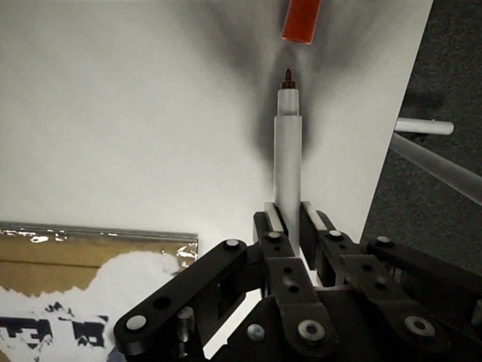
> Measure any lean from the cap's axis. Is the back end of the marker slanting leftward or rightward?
It slants rightward.
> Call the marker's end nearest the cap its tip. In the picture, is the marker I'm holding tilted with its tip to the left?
Yes
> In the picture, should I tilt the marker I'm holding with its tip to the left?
No
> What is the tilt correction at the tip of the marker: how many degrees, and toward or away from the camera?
15.9° toward the camera
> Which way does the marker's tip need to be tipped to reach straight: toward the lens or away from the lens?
Toward the lens, by 15.9°.
